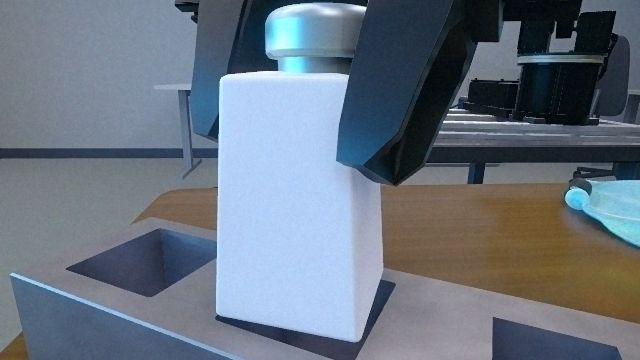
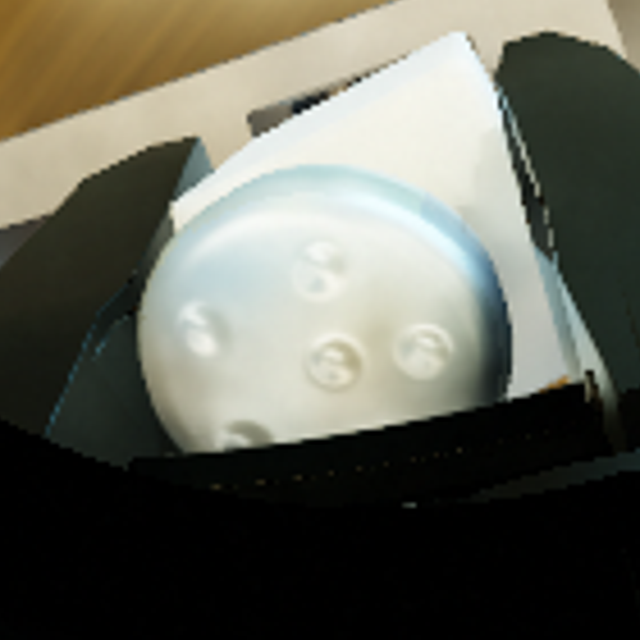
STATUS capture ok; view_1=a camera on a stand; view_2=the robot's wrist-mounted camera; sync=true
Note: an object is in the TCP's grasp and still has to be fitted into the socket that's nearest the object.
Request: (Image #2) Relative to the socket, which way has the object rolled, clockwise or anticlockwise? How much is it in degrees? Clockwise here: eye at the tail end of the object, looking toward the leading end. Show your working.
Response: Across its leading end, its midline runs from [302, 248] to [518, 133]
Matched to the socket, that would run from [295, 232] to [526, 149]
So it's rolled about 8° anticlockwise
So: anticlockwise, 8 degrees

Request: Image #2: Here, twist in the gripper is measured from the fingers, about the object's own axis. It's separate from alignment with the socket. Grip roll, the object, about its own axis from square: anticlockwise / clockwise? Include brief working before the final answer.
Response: Across its leading end, its midline runs from [302, 248] to [518, 133]
Square in the fingers, that would run from [291, 221] to [530, 160]
So it's rolled about 14° anticlockwise
So: anticlockwise

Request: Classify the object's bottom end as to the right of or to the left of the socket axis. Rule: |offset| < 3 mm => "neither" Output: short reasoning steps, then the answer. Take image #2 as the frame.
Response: Leading end at [409, 193], socket at [395, 188]
Gap along the axis ≈ 1.2 mm
Pushed straight in, it lands at [410, 192]
Its miss has a component of 14.7 px to the right
Scale that way ≈ 6.92 px/mm
Offset = 14.7 / 6.92 = 2.1 mm
So: neither

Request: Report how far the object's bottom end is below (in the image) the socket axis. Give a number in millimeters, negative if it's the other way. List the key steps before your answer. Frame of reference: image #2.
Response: Leading end at [409, 193], socket at [395, 188]
Gap along the axis ≈ 1.2 mm
Pushed straight in, it lands at [410, 192]
Its miss has a component of 3.7 px toward the bottom of the picture
Scale that way ≈ 6.74 px/mm
Offset = 3.7 / 6.74 = 0.5 mm
So: 0.5

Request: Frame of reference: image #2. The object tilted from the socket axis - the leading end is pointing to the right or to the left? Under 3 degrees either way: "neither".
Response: neither

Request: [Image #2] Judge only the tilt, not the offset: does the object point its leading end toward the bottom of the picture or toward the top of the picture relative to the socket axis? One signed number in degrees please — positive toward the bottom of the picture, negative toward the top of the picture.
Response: -1

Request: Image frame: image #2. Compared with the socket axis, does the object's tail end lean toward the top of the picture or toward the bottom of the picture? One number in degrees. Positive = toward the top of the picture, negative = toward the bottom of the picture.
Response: -1
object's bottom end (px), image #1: [308, 291]
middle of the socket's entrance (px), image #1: [312, 299]
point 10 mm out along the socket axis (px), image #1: [313, 265]
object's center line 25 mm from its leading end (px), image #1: [309, 201]
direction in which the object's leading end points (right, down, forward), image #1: [-0.01, 0.97, 0.25]
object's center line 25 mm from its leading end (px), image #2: [403, 229]
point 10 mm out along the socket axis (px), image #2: [390, 198]
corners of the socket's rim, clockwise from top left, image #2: [239, 114], [469, 31], [555, 254], [324, 334]
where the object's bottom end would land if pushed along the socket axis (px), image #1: [308, 295]
